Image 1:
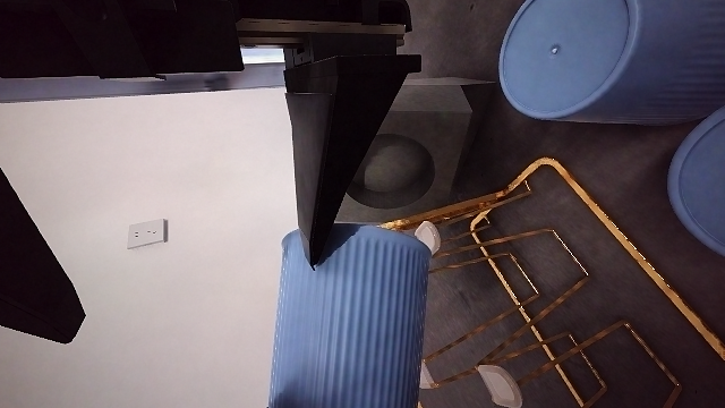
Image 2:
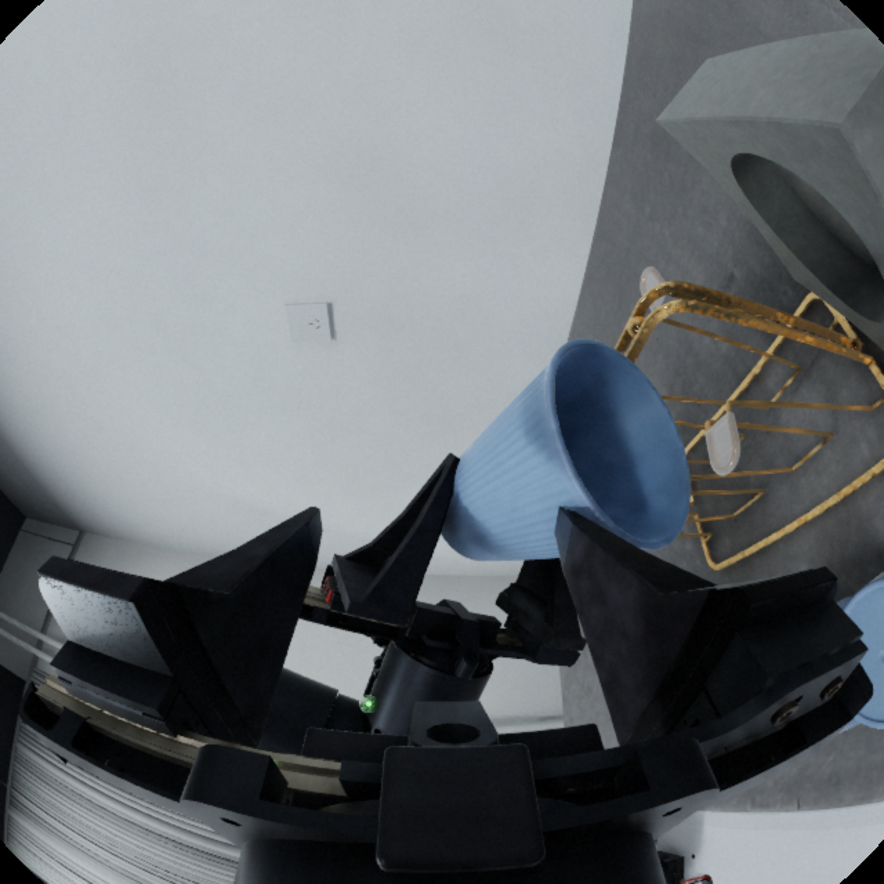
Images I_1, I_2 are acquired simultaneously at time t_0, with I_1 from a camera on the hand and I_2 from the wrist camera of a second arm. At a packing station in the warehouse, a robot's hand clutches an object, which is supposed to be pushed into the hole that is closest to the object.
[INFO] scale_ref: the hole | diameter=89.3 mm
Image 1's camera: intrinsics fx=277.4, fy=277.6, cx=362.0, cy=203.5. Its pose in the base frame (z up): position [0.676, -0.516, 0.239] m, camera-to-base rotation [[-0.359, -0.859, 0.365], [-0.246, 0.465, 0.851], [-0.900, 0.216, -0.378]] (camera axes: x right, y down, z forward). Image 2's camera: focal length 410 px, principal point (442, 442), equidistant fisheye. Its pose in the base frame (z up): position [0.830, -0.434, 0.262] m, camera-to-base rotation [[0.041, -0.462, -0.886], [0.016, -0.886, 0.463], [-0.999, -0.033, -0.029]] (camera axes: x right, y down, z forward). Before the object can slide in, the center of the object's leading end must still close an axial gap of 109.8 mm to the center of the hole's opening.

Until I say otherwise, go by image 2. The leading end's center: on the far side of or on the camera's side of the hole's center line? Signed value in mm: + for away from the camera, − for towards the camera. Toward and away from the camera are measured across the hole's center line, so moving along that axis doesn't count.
-37.6

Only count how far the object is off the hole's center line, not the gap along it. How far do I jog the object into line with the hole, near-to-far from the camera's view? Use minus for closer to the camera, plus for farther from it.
+37.6 mm

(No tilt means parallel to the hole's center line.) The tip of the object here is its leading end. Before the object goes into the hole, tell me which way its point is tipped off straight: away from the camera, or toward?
Toward

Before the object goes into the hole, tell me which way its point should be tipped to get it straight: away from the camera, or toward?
Away

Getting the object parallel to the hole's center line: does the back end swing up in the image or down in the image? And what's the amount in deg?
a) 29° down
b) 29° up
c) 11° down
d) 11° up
c

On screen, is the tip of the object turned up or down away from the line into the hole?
down

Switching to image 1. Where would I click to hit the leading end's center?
(356, 253)

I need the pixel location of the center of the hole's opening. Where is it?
(386, 176)

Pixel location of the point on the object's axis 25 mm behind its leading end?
(352, 298)

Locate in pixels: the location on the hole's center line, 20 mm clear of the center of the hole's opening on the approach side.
(386, 190)

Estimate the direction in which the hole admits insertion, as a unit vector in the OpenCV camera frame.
[0.05, -0.71, 0.70]

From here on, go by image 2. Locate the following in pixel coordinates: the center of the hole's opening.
(811, 237)

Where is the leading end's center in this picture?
(633, 435)

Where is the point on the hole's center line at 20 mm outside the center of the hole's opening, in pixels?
(783, 268)

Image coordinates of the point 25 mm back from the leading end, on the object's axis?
(585, 459)

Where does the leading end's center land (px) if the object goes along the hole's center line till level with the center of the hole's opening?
(841, 224)

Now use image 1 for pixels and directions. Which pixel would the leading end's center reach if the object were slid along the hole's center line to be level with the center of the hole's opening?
(365, 145)

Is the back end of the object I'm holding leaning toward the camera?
No.

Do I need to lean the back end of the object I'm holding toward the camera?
Yes.

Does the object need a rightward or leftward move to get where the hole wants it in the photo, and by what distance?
Rightward, 19.4 mm

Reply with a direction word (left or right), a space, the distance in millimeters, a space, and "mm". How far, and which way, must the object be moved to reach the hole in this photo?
right 19.4 mm
